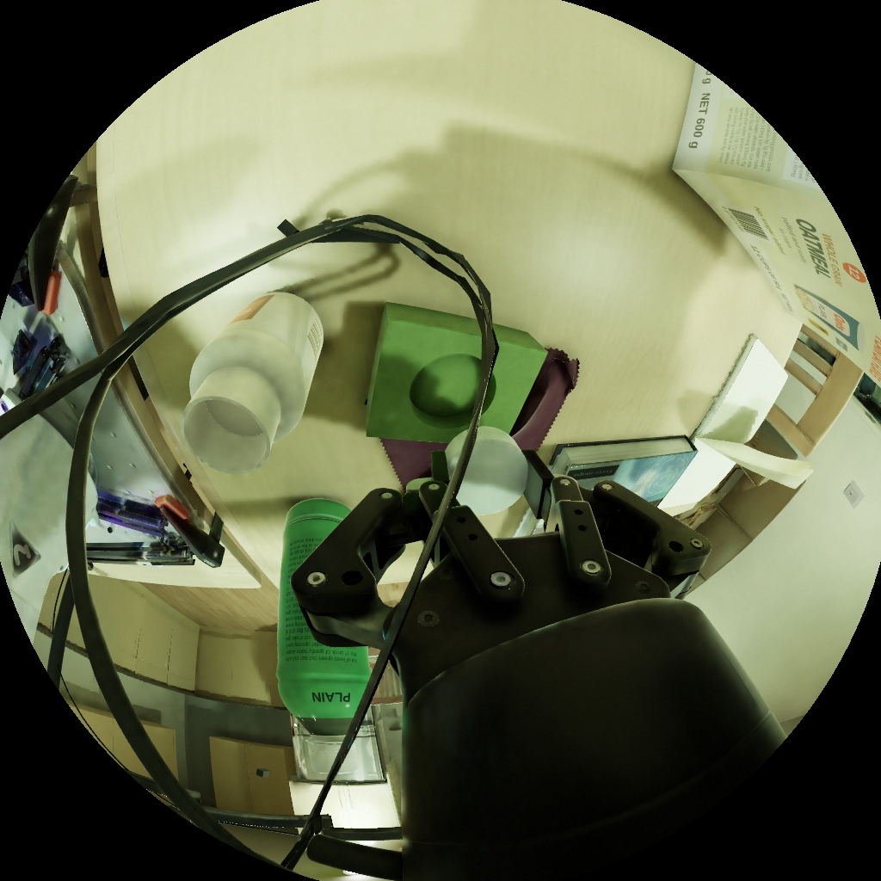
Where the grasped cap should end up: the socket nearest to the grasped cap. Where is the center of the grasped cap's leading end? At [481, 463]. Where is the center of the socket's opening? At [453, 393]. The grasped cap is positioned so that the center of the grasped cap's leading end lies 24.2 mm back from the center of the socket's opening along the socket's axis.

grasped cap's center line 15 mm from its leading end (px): [486, 476]
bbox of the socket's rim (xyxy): [409, 353, 496, 428]
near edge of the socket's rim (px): [438, 357]
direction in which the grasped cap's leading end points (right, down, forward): [-0.04, -0.37, 0.93]
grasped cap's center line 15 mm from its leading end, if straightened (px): [489, 484]
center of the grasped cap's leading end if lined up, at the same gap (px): [464, 421]
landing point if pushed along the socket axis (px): [470, 435]

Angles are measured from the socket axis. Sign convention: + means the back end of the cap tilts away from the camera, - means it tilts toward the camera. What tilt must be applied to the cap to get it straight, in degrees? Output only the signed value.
+22

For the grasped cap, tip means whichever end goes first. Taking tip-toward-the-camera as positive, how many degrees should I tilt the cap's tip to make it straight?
22 degrees

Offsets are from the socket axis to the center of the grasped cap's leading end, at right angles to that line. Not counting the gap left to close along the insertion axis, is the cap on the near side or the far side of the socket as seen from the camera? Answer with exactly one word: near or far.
far

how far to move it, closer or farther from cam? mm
closer, 33.6 mm
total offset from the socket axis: 33.6 mm
